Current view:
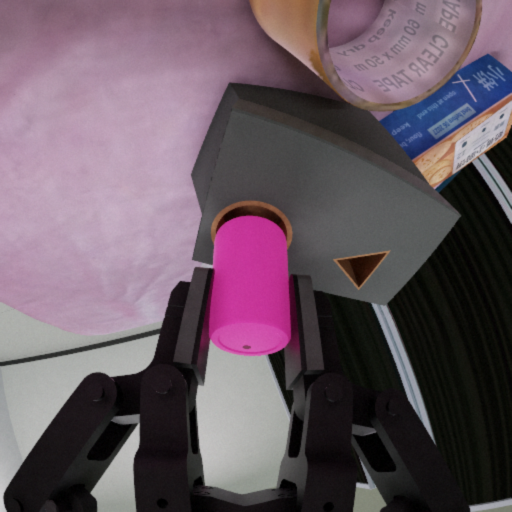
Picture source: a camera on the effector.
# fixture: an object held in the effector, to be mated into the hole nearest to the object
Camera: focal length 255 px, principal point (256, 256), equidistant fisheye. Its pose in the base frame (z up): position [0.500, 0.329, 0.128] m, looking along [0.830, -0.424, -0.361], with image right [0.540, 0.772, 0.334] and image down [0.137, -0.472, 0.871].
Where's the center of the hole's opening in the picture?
(251, 236)
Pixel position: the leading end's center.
(250, 244)
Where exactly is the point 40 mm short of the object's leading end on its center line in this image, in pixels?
(247, 323)
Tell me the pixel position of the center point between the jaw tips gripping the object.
(250, 300)
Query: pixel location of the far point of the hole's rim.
(250, 262)
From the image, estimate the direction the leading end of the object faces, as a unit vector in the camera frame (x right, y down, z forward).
[0.01, -0.71, 0.70]
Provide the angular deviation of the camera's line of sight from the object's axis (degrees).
43°
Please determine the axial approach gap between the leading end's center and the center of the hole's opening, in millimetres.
6.0 mm
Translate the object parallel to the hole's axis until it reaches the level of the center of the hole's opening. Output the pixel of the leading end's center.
(251, 236)
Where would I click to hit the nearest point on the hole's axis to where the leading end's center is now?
(251, 244)
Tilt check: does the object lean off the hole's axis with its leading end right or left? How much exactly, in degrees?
0°
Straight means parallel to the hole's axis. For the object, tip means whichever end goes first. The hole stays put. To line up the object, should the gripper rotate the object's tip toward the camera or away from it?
Rotate the tip 5° away from the camera.
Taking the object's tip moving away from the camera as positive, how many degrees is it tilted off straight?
-5°
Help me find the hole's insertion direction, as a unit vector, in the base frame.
[0.55, 0.00, -0.84]
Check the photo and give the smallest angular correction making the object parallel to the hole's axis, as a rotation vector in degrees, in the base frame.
[-2, -4, -2]
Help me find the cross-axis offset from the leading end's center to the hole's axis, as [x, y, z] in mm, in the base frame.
[0.1, 0.2, 0.1]
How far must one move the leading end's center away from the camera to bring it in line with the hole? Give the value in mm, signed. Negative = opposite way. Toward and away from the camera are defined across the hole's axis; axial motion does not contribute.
0.0
